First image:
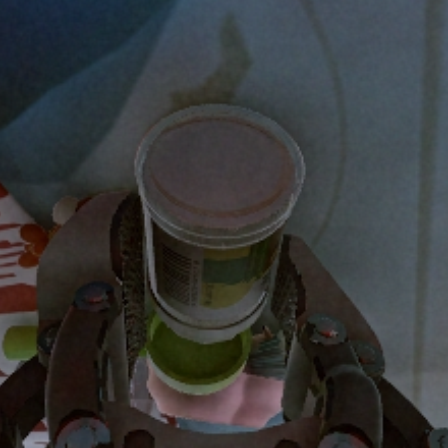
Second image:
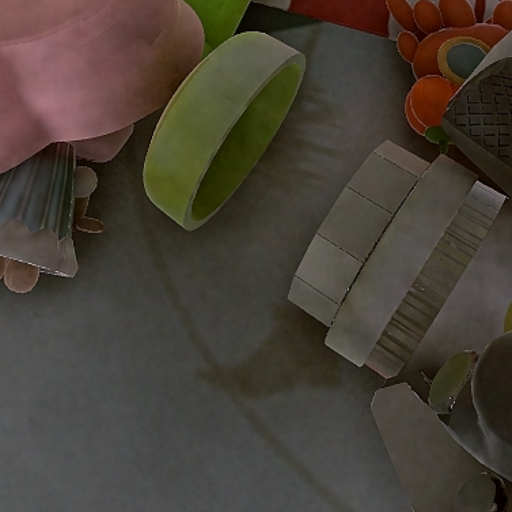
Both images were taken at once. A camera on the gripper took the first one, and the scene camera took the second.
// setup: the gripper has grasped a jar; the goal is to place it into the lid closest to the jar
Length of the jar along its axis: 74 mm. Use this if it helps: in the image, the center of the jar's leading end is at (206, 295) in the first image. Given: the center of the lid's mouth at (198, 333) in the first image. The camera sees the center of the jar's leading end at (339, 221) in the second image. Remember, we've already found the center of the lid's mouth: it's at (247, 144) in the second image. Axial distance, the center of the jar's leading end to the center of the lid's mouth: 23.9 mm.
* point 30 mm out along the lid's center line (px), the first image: (201, 291)
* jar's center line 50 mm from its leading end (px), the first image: (214, 215)
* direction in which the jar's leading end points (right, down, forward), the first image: [-0.01, 0.61, 0.79]
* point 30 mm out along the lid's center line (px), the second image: (373, 228)
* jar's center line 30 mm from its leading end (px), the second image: (482, 310)
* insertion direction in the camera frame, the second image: [-0.79, -0.54, 0.29]
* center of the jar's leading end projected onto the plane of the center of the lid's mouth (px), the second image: (241, 155)
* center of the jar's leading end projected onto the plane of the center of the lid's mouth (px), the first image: (203, 328)
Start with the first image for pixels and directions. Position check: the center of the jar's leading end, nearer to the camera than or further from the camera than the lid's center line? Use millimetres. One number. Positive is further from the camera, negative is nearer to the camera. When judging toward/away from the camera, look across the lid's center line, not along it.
2
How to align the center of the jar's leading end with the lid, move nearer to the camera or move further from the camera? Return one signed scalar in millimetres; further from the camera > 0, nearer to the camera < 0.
-2
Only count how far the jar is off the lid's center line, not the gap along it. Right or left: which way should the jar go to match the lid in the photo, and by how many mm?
Left, 2 mm
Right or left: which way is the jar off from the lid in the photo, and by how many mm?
Right, 2 mm
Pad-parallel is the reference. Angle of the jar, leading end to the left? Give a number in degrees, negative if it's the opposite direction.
0.8
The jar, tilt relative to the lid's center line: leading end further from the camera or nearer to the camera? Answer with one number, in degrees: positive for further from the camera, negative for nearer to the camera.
5.8
